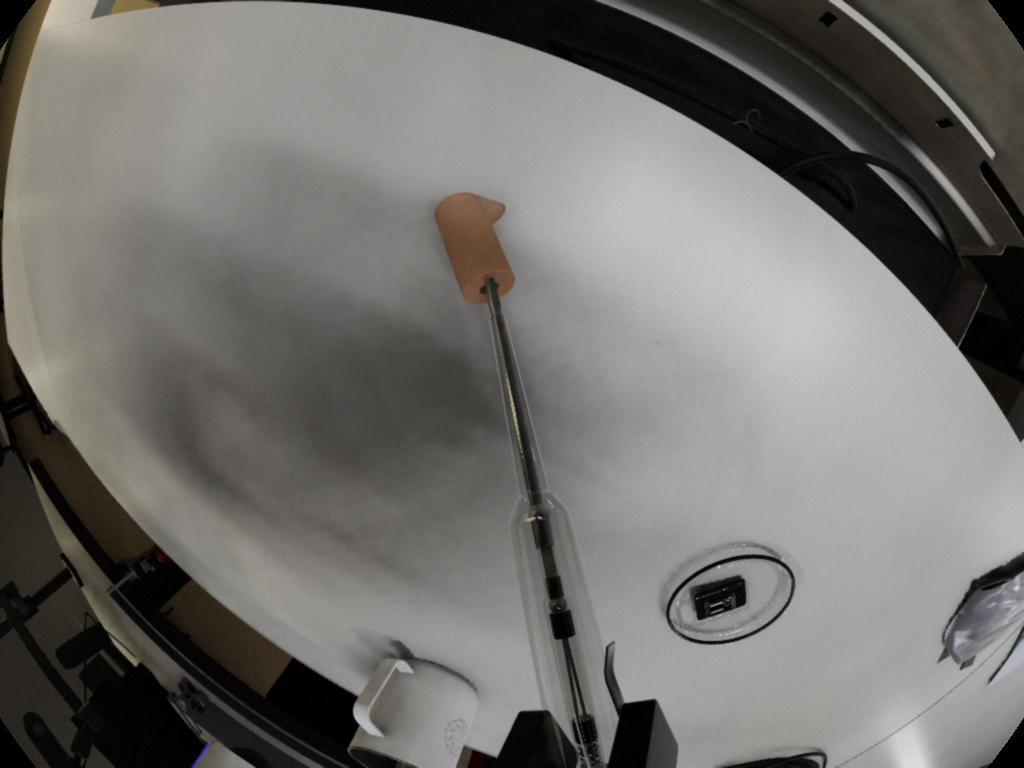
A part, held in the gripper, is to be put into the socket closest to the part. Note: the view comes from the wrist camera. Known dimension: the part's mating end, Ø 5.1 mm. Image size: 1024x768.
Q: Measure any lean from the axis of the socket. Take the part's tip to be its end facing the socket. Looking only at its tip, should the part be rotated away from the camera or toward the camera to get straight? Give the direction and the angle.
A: Toward the camera, 8°
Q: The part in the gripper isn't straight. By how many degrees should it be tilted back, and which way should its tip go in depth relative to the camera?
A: 8°, tip toward the camera
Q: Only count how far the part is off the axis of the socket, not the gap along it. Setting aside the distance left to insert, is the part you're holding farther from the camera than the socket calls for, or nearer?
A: Nearer
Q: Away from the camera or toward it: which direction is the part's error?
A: Toward the camera.
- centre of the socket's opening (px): [489, 288]
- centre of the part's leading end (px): [488, 278]
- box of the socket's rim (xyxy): [479, 282, 498, 294]
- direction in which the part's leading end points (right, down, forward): [-0.19, -0.89, 0.41]
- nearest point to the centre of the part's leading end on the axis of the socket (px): [490, 292]
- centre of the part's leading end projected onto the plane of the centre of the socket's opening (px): [487, 274]
